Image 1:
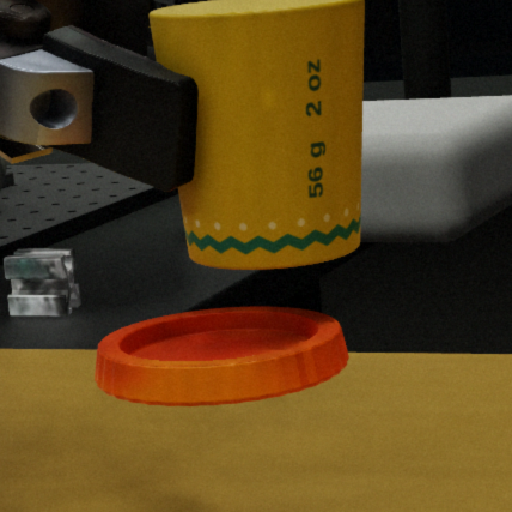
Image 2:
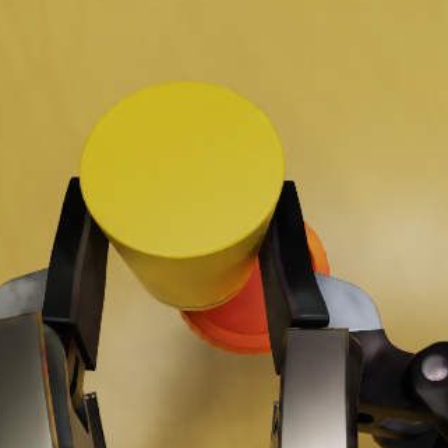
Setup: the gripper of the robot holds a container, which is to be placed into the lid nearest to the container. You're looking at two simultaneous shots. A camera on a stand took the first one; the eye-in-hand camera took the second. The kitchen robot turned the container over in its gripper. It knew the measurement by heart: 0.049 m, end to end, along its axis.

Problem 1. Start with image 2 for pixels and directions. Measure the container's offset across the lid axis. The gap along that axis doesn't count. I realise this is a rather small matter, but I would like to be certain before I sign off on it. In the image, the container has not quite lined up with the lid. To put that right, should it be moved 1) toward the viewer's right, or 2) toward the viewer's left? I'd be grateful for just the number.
1

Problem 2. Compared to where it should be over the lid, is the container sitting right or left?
left

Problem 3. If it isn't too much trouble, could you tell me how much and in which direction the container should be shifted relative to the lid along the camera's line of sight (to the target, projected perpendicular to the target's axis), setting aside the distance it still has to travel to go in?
2 mm toward the camera

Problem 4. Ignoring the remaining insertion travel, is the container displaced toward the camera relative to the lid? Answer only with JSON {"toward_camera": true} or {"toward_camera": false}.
{"toward_camera": false}
